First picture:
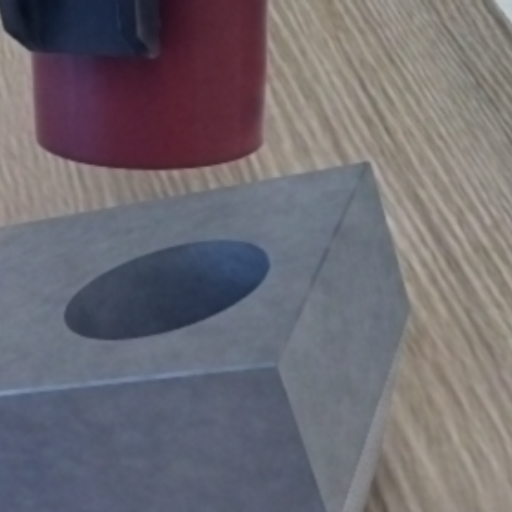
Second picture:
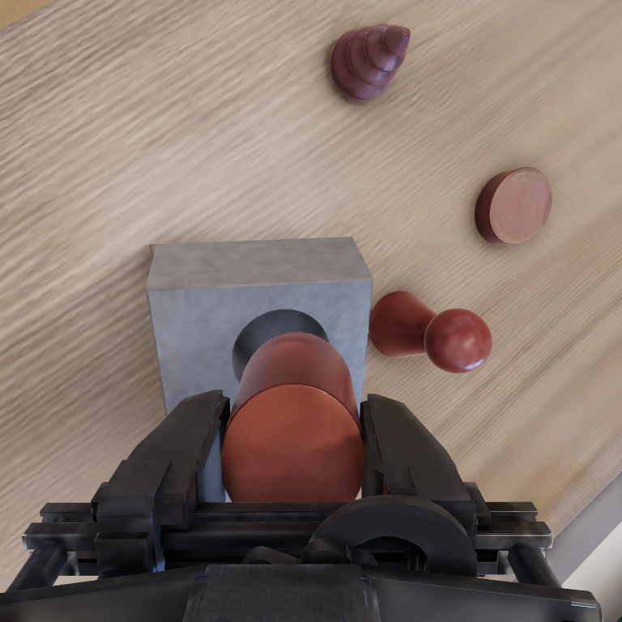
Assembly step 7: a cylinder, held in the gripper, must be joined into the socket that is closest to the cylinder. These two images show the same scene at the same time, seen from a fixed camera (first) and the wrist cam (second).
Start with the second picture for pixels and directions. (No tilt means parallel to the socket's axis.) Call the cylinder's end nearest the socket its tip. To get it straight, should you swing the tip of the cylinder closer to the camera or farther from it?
closer
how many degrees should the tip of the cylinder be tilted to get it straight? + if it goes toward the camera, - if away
+17.4°
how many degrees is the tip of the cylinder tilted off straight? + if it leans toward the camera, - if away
-17.4°
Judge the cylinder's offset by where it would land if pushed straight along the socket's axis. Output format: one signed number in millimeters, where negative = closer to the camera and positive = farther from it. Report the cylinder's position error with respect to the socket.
-8.1
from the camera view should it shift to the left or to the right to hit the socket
to the left
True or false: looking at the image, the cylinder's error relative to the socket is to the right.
True
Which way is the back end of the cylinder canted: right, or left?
It's canted left.
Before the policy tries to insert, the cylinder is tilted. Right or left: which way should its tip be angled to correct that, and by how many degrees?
Left, 4.8 degrees
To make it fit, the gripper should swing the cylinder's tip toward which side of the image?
Left
